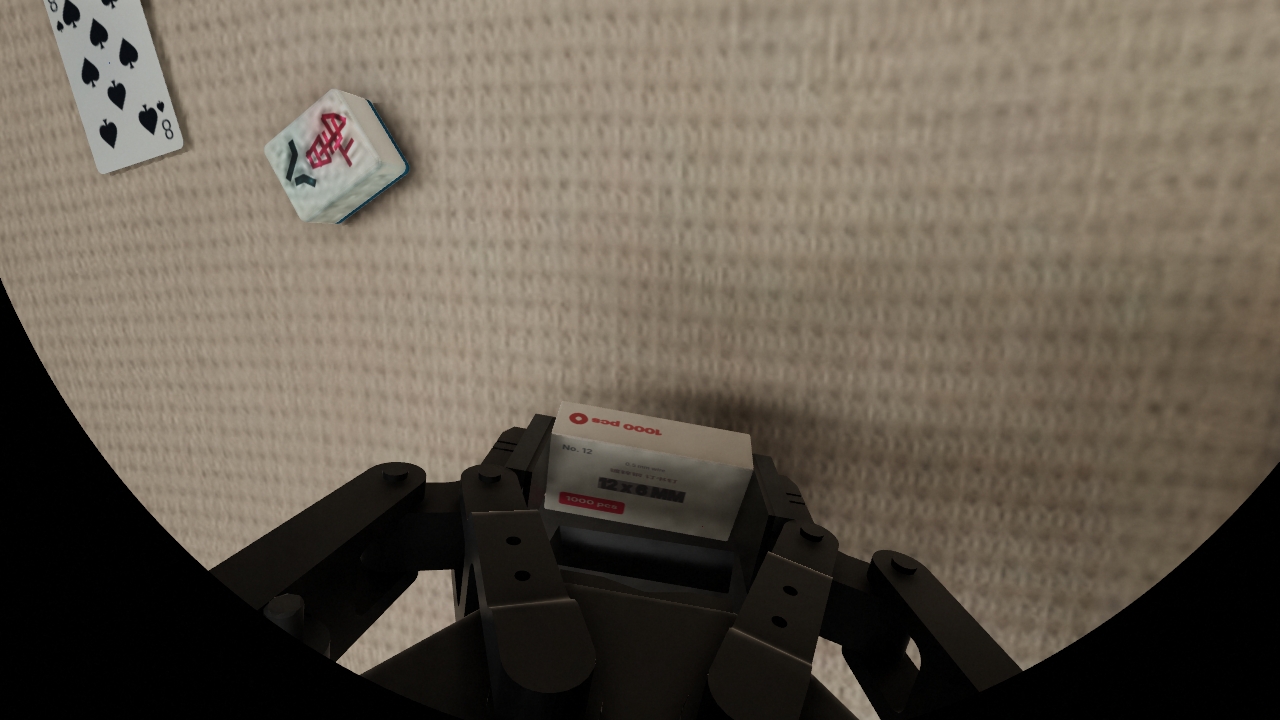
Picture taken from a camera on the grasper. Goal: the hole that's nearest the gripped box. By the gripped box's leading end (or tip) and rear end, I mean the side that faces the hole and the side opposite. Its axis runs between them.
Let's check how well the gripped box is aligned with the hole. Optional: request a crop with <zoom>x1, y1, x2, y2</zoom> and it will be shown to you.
<zoom>440, 340, 780, 680</zoom>
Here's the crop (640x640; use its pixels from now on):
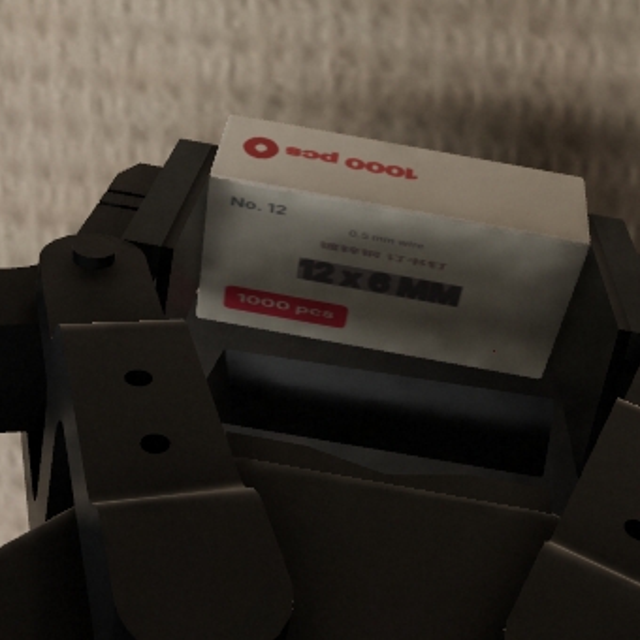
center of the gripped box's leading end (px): (372, 313)
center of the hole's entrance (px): (370, 408)
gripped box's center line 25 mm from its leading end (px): (398, 200)
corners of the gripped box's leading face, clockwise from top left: (215, 250), (538, 309), (541, 381), (194, 318)
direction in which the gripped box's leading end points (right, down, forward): [-0.15, 0.82, 0.55]
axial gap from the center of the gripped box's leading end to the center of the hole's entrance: 10.4 mm
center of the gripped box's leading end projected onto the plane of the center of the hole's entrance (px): (375, 363)
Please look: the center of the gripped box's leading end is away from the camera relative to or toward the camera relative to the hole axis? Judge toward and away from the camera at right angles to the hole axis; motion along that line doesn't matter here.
away
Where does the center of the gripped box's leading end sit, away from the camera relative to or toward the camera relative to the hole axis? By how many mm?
away, 10.0 mm
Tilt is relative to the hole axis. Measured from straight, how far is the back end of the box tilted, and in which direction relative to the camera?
10°, toward the camera
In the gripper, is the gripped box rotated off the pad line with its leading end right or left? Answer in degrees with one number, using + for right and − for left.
0
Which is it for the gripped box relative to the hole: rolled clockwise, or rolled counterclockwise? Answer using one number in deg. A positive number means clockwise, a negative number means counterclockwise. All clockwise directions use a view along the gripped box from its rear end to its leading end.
-10
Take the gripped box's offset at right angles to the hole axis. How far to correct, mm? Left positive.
1.3 mm
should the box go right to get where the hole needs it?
no
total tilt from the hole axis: 15 degrees
